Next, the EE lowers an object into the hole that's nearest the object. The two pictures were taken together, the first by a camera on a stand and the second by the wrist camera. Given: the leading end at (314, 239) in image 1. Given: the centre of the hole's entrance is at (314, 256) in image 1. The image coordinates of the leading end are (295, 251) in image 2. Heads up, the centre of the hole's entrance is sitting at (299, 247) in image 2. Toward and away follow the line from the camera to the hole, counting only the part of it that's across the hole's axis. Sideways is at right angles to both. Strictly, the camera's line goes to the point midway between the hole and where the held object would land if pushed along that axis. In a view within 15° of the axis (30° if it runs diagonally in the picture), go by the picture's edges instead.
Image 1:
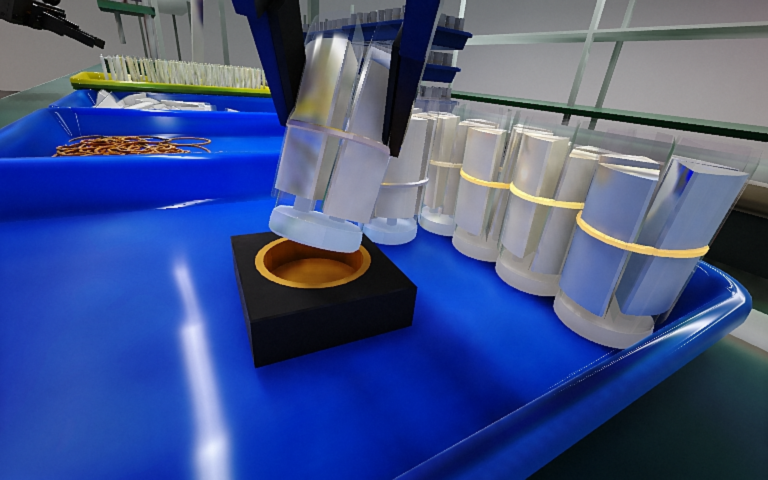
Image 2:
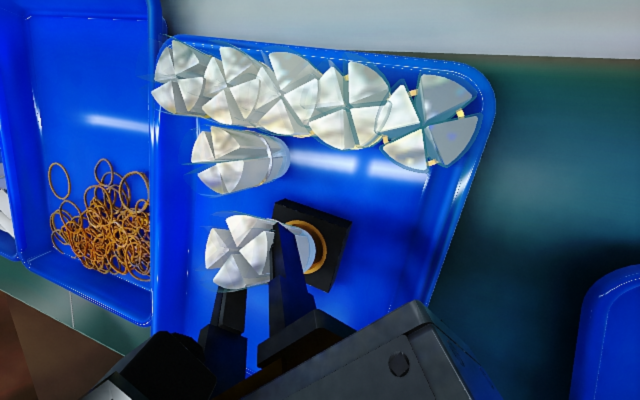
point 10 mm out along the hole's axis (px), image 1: (314, 234)
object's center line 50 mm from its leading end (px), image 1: (347, 116)
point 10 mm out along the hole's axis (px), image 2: (294, 252)
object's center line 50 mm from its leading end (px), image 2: (254, 250)
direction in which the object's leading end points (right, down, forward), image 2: [0.41, 0.19, 0.89]
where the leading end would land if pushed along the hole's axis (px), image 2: (299, 247)
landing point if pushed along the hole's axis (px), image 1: (314, 256)
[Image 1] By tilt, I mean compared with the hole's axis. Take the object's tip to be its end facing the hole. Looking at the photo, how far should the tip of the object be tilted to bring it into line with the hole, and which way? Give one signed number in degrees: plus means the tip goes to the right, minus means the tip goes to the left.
14.7°
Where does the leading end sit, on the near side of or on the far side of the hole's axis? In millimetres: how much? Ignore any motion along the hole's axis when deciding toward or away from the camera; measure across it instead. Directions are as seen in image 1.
far side, 0.4 mm
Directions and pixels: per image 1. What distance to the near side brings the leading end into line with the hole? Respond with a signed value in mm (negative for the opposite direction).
+0.4
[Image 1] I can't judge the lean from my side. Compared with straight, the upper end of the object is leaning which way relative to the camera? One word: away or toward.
away
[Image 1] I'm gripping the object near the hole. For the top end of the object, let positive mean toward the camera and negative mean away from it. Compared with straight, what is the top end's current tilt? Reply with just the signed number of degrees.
-17.0
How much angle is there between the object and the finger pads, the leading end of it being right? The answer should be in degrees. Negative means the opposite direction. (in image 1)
-0.2
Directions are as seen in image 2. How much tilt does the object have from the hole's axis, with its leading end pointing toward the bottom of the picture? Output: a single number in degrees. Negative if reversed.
+19.6
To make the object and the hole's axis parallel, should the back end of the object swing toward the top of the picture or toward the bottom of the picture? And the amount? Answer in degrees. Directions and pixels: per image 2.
down, 19.6 degrees
